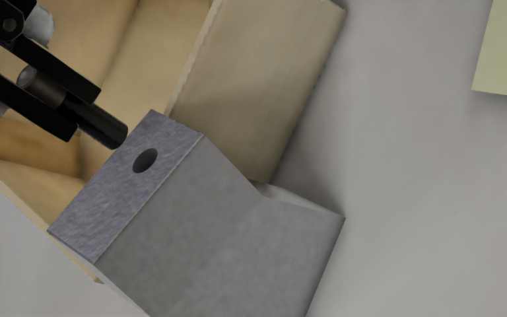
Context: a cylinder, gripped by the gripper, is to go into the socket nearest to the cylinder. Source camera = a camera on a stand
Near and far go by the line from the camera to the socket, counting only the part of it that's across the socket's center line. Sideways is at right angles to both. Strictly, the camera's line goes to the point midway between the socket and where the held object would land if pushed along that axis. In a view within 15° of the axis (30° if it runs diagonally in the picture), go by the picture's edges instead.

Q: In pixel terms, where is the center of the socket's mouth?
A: (145, 160)
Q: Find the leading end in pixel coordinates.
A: (117, 136)
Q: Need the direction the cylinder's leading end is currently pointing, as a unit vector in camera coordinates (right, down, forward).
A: [0.66, 0.46, 0.60]
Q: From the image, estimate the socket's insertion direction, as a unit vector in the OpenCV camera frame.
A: [0.57, 0.61, 0.55]
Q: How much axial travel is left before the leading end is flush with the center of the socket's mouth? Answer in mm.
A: 13 mm
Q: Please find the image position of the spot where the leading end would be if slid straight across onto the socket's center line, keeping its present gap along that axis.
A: (122, 138)
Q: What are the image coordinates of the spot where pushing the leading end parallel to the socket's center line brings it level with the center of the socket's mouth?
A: (140, 159)
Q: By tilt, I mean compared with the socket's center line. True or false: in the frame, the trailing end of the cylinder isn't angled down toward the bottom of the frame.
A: False
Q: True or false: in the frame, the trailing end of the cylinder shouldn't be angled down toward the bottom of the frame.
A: True
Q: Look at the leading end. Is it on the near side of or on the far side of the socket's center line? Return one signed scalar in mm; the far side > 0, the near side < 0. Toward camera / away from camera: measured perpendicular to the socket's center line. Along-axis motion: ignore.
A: 3
